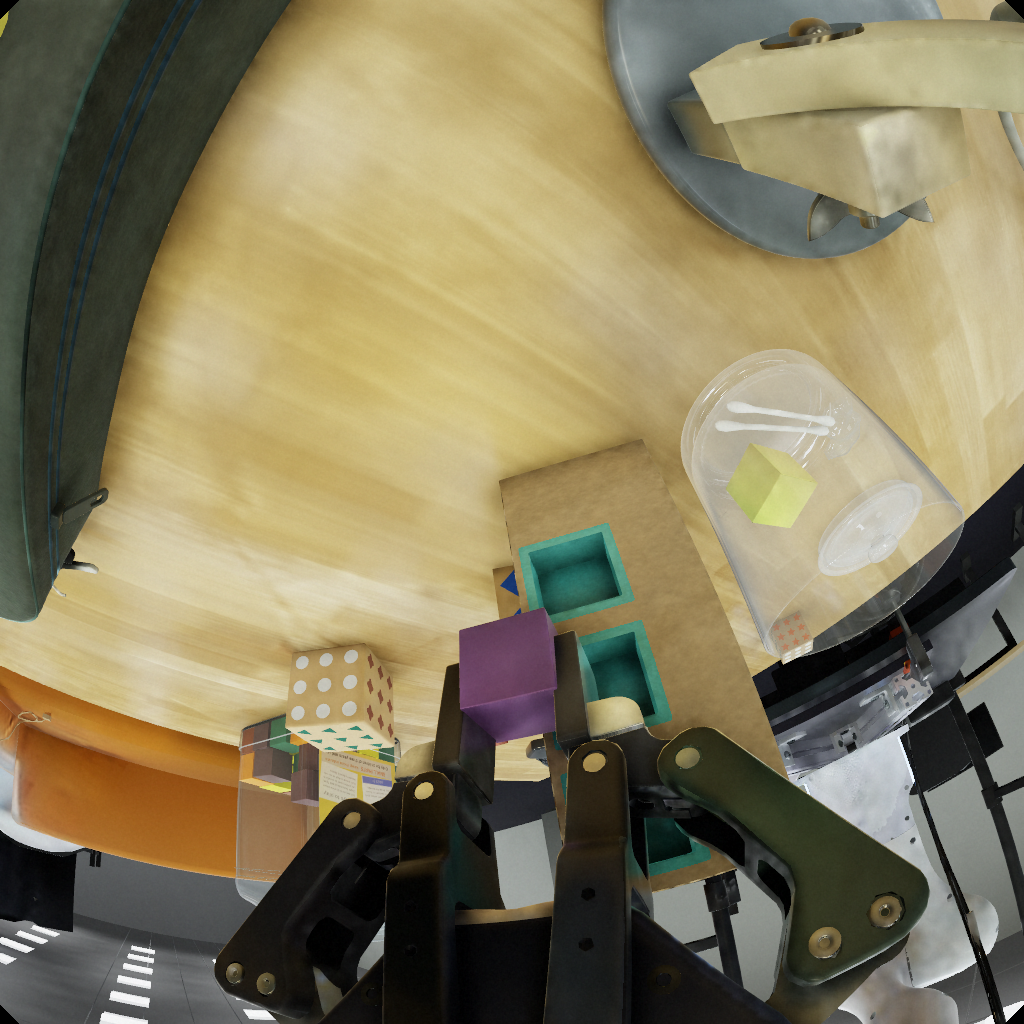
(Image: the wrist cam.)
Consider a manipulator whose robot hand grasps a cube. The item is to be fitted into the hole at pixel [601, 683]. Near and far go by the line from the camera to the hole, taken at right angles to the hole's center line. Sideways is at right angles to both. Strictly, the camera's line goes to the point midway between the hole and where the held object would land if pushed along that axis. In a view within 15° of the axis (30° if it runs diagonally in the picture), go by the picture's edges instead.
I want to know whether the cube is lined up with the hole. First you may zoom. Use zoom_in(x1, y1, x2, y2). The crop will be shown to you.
zoom_in(320, 500, 690, 870)
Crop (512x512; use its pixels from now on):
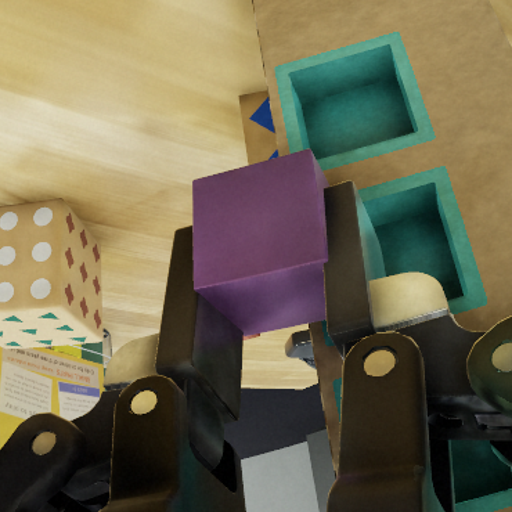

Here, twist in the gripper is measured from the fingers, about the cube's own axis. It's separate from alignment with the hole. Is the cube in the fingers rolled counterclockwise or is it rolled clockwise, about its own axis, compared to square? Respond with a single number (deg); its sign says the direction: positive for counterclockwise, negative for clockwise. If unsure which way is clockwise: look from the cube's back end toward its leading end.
-1

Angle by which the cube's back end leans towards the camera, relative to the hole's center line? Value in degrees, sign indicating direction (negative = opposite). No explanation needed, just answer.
-7

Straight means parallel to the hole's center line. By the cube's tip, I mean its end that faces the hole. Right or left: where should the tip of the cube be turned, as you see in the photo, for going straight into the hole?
left

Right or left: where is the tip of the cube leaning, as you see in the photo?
right
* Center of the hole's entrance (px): (389, 253)
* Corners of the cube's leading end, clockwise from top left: (237, 237), (343, 210), (360, 312), (243, 337)
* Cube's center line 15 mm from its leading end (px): (272, 242)
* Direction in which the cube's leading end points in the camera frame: [0.34, 0.70, 0.63]
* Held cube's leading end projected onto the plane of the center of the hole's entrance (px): (298, 278)
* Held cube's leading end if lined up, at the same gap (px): (387, 248)
